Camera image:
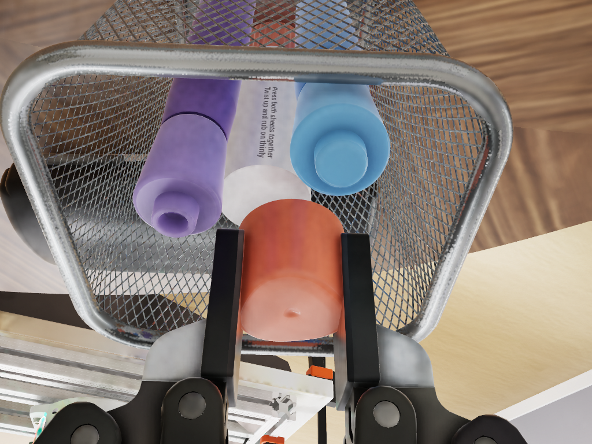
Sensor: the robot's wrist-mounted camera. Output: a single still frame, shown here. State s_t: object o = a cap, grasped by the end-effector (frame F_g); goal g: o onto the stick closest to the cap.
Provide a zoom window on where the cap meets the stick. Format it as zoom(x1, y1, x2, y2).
zoom(120, 110, 410, 400)
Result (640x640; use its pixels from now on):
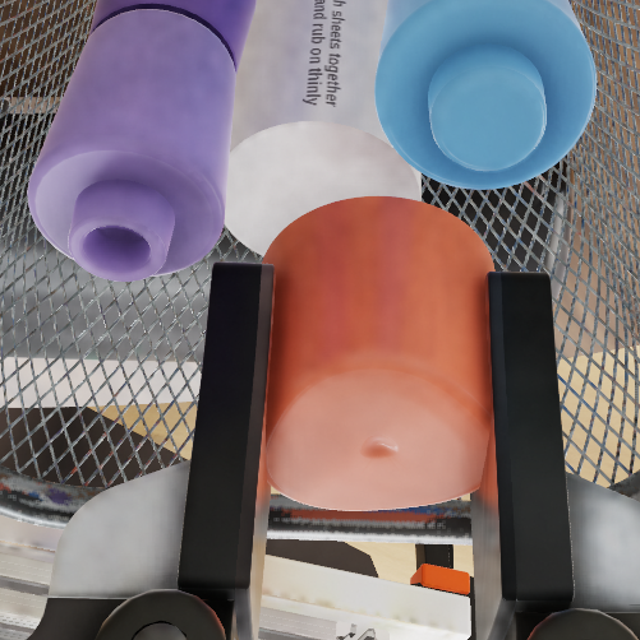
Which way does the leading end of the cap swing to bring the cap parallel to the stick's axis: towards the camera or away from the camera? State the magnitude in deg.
Towards, 2 degrees
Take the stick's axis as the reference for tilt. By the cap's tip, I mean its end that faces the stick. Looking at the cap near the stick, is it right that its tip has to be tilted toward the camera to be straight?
Yes
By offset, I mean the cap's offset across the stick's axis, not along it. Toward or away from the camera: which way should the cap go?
Away from the camera
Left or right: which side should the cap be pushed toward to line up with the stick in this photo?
left
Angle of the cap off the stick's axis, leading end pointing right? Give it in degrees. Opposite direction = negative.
-1
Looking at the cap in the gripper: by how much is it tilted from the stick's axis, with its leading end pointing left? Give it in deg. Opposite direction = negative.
+1
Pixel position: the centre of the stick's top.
(317,200)
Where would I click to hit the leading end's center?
(377,281)
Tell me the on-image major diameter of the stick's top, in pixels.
208 px
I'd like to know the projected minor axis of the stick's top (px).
148 px
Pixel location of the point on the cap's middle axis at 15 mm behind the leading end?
(378,378)
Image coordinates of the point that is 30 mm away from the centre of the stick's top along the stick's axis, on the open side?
(303,389)
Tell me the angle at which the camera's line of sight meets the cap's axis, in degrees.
46 degrees
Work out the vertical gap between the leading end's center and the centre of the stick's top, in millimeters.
14.1 mm
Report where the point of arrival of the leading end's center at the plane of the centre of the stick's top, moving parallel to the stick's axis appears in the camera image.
(379,199)
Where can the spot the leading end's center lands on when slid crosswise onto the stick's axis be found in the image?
(311,282)
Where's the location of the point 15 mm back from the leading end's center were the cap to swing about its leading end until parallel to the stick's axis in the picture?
(375,382)
